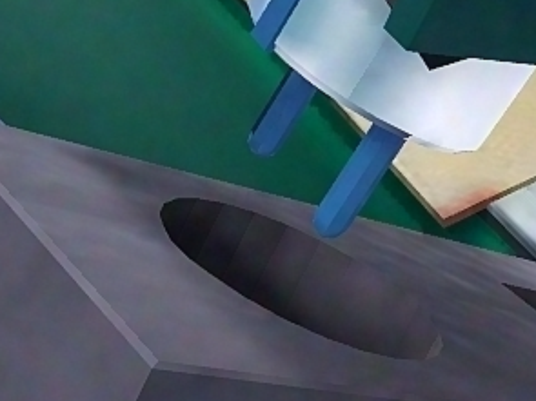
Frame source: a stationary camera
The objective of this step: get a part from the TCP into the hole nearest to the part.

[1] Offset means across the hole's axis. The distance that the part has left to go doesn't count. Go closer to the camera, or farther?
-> Closer.
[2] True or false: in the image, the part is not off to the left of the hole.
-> False
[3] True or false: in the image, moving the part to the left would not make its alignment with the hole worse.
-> False
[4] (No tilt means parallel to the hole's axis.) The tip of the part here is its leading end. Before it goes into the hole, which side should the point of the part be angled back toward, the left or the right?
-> It should be angled back toward the right.
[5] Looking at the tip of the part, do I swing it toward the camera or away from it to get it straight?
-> Toward
